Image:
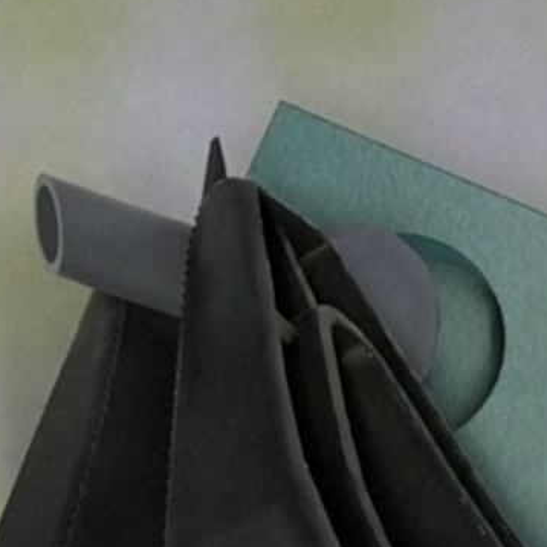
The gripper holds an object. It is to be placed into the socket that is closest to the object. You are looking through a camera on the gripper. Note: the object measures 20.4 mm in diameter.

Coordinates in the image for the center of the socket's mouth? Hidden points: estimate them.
(395, 340)
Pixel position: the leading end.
(345, 325)
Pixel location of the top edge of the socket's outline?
(395, 232)
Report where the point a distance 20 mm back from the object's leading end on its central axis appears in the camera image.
(244, 291)
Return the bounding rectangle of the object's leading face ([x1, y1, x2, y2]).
[257, 225, 440, 426]
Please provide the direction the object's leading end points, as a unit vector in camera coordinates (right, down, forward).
[0.49, 0.10, 0.87]
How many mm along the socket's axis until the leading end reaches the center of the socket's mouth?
Unclear when looking along the axis: roughly 2 to 15 mm. A look from the side would help.
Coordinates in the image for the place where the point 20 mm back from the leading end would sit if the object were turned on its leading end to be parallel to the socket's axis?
(305, 312)
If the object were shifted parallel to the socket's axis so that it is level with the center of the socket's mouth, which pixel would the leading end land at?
(359, 329)
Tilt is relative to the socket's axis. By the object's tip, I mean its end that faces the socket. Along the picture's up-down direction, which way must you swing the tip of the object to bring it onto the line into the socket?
Upward
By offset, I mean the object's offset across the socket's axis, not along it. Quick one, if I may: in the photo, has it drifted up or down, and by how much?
Up, 1 mm
